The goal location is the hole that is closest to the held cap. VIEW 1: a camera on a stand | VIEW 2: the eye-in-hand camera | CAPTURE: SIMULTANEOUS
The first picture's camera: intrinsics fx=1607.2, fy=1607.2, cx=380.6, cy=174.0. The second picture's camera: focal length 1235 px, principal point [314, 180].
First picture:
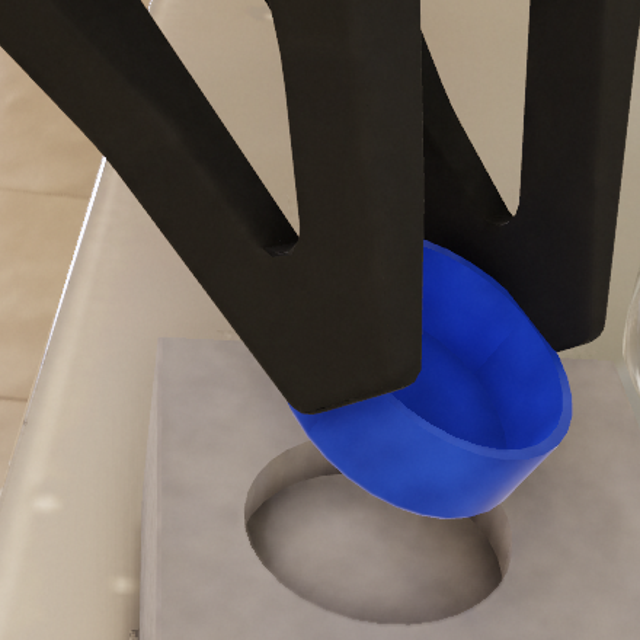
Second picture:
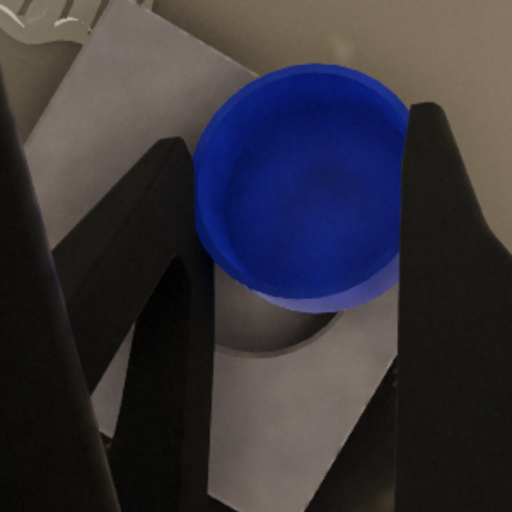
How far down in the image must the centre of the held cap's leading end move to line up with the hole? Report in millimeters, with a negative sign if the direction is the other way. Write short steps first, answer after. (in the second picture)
Leading end at [325, 203], hole at [256, 251]
Gap along the axis ≈ 26.4 mm
Pushed straight in, it lands at [317, 198]
Its miss has a component of 52.8 px up in the image
Scale that way ≈ 6.69 px/mm
Offset = 52.8 / 6.69 = 7.9 mm
Answer: 7.9

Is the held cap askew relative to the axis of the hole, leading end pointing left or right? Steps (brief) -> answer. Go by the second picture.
Leading end at [325, 203]
10 mm back along its center line: [307, 180]
If it were straight, that would be at [329, 205]
The difference has a component of 21.2 px left
At about 8.3 px/mm, that's 21.2 / 8.3 = 2.6 mm
Its rear end leans asin(2.6 / 10) = 15° that way, so its leading end points right
Answer: Right

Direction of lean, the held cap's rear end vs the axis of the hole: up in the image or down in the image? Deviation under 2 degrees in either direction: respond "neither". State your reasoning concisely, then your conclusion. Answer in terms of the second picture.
Leading end at [325, 203]
10 mm back along its center line: [307, 180]
If it were straight, that would be at [329, 205]
The difference has a component of 24.6 px up in the image
At about 8.3 px/mm, that's 24.6 / 8.3 = 3.0 mm
Its rear end leans asin(3.0 / 10) = 17° that way, so its leading end points down in the image
Answer: Up

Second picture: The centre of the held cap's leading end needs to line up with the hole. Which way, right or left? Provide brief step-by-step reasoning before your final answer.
Leading end at [325, 203], hole at [256, 251]
Gap along the axis ≈ 26.4 mm
Pushed straight in, it lands at [317, 198]
Its miss has a component of 61.0 px right
Scale that way ≈ 6.69 px/mm
Offset = 61.0 / 6.69 = 9.1 mm
Answer: Left
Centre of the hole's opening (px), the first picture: [379, 522]
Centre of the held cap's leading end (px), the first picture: [393, 408]
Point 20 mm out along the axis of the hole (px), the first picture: [406, 389]
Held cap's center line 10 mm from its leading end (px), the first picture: [445, 346]
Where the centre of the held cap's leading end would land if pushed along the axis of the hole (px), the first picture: [357, 593]

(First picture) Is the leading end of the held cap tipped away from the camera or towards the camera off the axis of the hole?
Away

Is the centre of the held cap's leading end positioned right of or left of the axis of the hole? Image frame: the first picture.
Left

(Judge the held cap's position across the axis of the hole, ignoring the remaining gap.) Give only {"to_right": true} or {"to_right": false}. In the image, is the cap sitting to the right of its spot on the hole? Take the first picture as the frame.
{"to_right": false}
